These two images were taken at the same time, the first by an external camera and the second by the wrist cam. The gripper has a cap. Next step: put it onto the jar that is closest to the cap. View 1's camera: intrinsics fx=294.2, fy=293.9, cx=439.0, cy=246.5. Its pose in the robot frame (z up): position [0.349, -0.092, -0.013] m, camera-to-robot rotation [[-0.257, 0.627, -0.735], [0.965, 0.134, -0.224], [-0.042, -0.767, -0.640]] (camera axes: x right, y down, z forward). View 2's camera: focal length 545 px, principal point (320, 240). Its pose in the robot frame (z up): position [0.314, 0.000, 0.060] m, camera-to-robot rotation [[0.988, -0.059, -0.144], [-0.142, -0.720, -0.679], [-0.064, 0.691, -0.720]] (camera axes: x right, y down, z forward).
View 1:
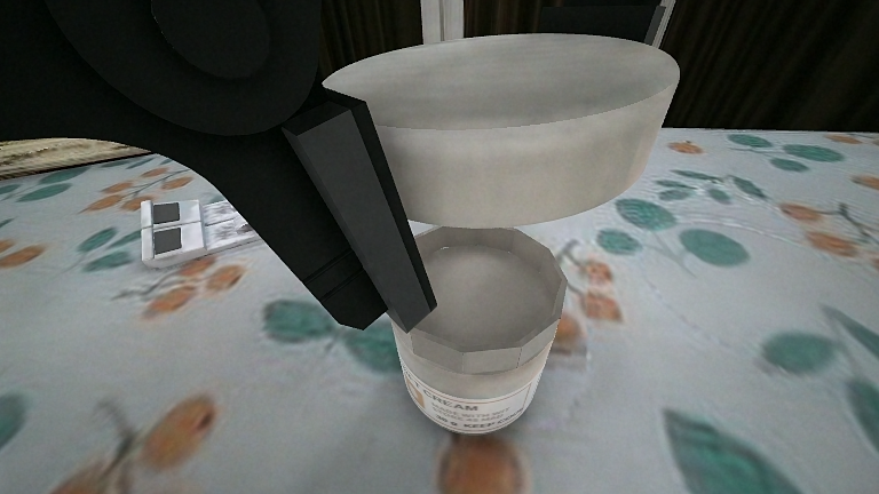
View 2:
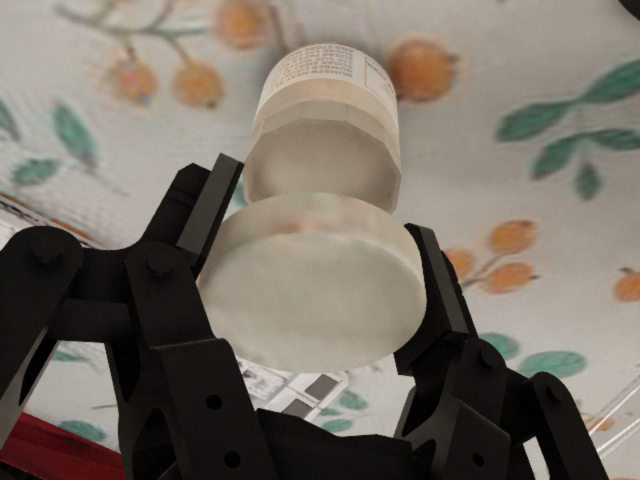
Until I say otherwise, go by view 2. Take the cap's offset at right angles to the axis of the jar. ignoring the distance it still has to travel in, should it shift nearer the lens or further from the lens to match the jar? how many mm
further from the lens, 0.7 mm
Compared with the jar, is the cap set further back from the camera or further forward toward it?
Further forward
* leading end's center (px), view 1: (481, 139)
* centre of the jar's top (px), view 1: (473, 271)
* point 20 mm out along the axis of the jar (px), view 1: (475, 209)
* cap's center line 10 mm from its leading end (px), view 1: (482, 81)
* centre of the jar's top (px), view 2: (320, 187)
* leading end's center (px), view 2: (312, 274)
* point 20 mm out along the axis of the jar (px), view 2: (315, 232)
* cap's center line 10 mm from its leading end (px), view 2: (311, 305)
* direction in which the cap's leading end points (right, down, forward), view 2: [0.00, -0.71, 0.70]
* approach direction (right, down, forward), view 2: [0.06, -0.69, 0.72]
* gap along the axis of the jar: 36.1 mm
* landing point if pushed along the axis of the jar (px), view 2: (321, 186)
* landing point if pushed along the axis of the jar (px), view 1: (475, 272)
